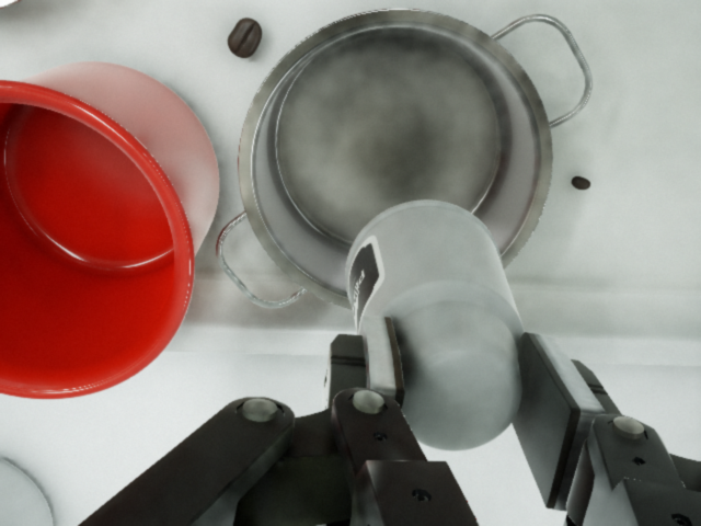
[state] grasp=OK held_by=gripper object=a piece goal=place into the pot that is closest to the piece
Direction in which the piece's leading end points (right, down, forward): [-0.02, -0.38, 0.92]
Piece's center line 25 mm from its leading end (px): (432, 309)
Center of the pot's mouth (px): (394, 174)
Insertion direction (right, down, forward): [-0.01, -0.39, 0.92]
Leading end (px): (422, 273)
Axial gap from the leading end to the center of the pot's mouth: 19.7 mm
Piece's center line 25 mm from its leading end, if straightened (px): (432, 310)
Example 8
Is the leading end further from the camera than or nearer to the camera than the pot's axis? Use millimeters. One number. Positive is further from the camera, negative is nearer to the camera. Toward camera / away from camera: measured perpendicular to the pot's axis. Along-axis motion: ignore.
26.4
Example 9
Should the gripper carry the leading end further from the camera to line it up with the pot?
No
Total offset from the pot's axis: 26.5 mm
